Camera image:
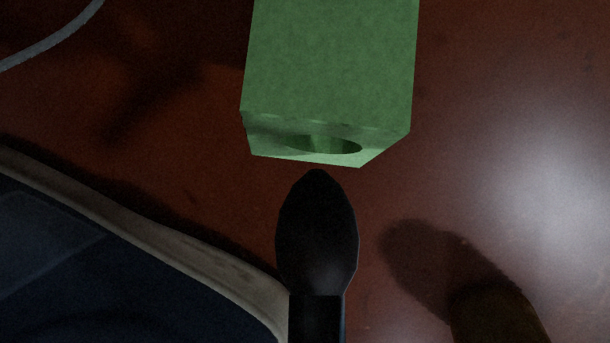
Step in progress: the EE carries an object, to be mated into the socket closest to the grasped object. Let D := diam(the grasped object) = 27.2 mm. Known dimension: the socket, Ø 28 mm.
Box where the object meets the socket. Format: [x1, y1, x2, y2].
[170, 53, 460, 343]
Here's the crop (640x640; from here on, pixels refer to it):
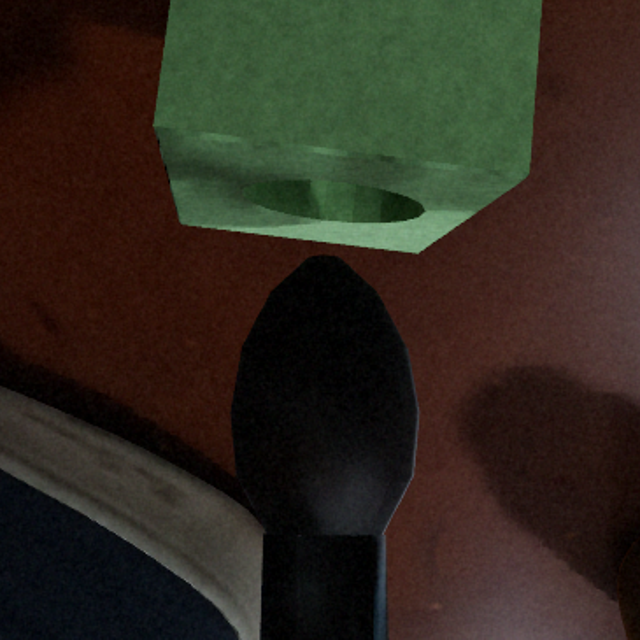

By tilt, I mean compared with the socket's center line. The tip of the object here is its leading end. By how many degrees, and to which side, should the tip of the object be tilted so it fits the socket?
6° to the right

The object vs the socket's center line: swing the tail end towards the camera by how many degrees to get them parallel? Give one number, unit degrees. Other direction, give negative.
-8

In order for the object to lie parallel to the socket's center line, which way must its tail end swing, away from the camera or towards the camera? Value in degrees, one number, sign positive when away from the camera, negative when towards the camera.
8

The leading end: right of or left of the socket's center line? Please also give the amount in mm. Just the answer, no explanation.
0 mm

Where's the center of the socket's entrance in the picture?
(333, 203)

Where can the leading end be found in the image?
(324, 260)

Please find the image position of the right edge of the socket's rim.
(425, 212)

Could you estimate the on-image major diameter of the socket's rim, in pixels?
183 px

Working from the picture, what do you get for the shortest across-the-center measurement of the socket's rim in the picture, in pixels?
39 px

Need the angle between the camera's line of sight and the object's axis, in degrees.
74°

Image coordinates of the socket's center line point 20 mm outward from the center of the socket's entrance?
(319, 334)

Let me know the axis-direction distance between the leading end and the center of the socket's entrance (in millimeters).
9 mm

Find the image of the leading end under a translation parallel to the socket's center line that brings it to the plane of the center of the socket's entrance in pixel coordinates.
(330, 202)

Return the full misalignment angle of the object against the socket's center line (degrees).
10°
